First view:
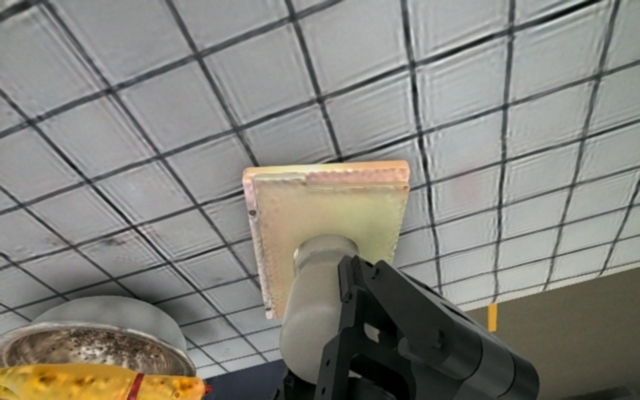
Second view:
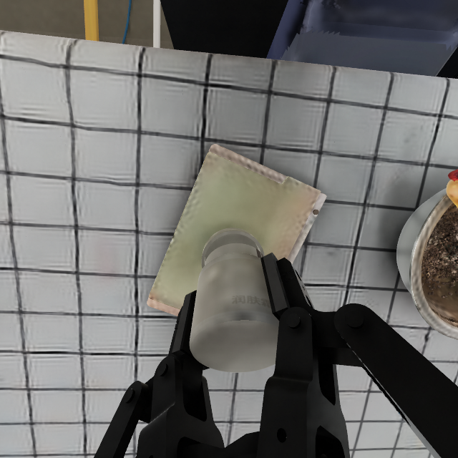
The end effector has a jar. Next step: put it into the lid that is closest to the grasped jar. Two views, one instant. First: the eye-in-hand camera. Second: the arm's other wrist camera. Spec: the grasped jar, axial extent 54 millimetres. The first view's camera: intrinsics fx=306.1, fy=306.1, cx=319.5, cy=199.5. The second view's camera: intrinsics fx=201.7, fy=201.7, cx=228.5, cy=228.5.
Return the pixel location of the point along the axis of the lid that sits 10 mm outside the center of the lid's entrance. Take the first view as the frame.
[330, 284]
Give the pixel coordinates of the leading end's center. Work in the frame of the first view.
[329, 285]
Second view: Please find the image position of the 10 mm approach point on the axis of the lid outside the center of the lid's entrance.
[234, 267]
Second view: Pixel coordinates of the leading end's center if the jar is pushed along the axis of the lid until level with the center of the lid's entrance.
[234, 262]
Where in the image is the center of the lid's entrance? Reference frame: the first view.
[328, 272]
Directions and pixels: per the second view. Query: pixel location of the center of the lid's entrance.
[233, 262]
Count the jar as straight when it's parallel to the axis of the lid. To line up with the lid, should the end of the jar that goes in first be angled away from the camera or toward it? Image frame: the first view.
toward
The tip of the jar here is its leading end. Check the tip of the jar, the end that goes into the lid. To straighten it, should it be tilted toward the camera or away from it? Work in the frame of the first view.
Toward the camera
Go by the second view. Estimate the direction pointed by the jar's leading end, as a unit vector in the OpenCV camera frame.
[-0.02, -0.54, 0.84]
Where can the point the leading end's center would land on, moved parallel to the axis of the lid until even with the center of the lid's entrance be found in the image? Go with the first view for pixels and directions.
[328, 272]
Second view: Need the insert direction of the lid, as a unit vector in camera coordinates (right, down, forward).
[-0.07, -0.18, 0.98]
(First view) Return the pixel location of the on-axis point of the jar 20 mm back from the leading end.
[329, 304]
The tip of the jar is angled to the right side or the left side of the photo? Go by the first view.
It is angled to the right side.
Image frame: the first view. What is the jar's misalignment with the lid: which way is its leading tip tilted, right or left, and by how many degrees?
Right, 4 degrees
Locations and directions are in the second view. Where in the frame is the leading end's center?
[235, 267]
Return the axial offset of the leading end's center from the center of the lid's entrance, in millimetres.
11
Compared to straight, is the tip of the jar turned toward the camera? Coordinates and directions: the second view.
Yes
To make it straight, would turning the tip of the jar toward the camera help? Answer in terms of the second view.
No
